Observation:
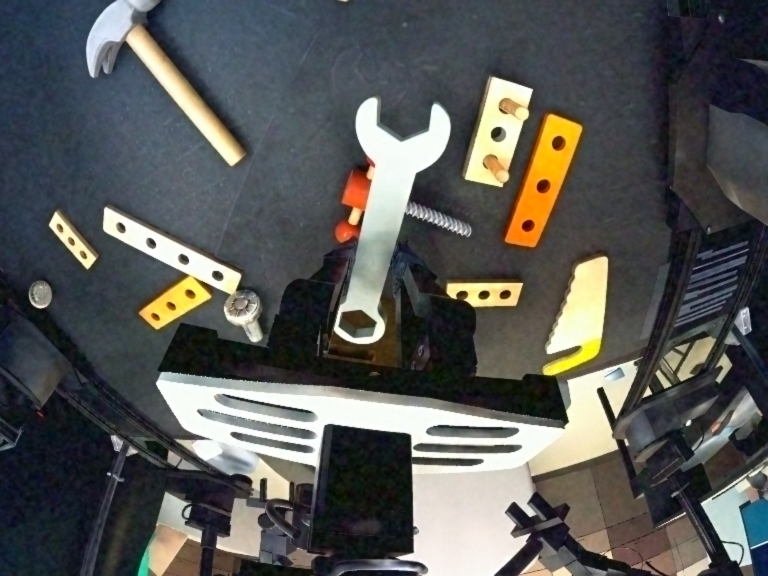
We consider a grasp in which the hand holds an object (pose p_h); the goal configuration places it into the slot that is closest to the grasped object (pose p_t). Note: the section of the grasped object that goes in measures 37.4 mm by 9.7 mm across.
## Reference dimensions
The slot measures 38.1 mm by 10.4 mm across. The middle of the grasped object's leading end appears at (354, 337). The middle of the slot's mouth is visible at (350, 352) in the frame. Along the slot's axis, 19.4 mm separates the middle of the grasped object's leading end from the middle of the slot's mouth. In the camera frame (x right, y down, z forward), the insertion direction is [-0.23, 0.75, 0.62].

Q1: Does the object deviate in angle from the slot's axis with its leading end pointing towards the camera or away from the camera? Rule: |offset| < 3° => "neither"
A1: neither
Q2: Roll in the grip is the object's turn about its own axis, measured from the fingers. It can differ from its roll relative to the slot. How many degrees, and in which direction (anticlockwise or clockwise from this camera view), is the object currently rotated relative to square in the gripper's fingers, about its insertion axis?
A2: 8°, clockwise
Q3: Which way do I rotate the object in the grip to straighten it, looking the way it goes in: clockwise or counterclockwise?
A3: counterclockwise
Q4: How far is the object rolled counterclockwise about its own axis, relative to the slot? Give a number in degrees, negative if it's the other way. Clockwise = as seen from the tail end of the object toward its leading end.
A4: -10
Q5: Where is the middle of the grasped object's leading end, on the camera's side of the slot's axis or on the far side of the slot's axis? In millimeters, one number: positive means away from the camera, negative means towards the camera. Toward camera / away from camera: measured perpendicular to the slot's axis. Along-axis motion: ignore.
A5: -2.4
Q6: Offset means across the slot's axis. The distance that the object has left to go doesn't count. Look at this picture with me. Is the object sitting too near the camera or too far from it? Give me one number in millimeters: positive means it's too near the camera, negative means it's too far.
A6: +2.4 mm
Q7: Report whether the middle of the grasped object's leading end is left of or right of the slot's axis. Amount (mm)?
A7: 0.1 mm left
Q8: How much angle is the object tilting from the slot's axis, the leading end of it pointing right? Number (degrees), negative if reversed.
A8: 1
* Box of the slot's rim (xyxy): [325, 342, 375, 361]
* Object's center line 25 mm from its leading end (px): (360, 313)
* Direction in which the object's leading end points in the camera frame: [-0.21, 0.75, 0.62]
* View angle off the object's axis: 42°
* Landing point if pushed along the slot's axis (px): (349, 354)
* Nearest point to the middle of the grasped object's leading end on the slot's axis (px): (355, 335)
